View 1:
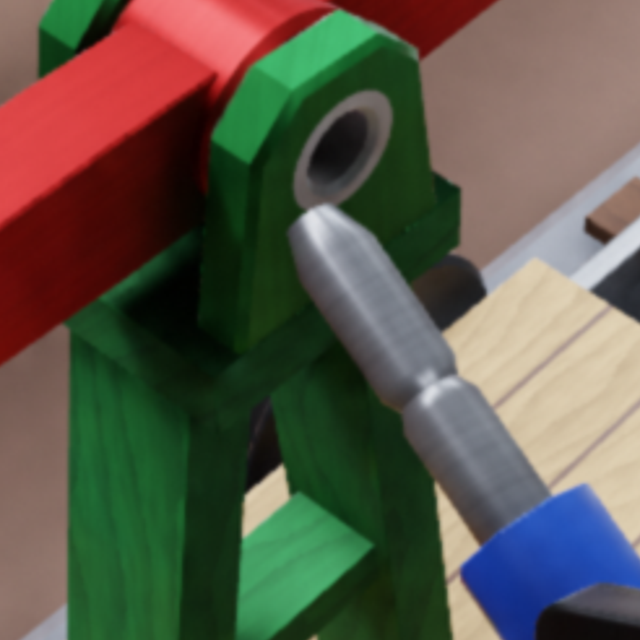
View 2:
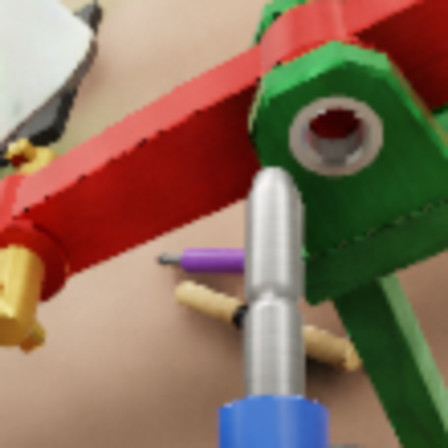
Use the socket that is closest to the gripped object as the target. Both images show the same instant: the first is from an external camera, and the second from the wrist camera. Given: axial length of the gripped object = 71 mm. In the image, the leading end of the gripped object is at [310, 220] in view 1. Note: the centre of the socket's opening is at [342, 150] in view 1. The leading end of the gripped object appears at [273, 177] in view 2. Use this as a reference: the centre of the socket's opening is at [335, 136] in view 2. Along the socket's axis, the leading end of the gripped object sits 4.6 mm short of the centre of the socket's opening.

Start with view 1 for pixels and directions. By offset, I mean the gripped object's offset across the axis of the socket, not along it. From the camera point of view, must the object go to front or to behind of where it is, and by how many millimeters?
To behind, 6 mm

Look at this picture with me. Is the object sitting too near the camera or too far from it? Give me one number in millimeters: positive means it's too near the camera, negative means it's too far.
+6 mm

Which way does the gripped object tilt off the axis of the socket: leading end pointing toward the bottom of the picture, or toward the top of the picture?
up

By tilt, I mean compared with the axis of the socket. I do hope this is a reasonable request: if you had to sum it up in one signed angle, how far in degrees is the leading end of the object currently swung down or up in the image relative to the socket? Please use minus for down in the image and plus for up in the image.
+21.0°

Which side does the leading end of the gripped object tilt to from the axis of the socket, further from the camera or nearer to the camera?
nearer

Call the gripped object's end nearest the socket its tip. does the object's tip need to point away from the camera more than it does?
yes

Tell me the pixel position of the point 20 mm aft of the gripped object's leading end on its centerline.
[443, 414]

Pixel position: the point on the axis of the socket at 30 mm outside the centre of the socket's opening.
[613, 325]

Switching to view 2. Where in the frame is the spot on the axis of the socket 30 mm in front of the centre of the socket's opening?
[352, 288]

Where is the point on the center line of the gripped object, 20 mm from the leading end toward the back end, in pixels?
[273, 322]

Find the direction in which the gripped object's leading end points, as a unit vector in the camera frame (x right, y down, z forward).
[-0.01, -0.89, 0.46]

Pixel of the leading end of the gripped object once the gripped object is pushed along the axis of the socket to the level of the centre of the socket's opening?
[273, 157]

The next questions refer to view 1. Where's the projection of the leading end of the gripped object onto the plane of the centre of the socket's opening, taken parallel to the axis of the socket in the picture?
[270, 193]

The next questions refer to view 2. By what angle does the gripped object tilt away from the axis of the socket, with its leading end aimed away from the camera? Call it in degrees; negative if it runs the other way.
-22.9

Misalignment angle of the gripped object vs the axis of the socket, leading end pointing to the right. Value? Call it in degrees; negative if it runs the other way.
2.5

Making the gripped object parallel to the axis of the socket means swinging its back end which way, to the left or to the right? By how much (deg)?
2.5° right
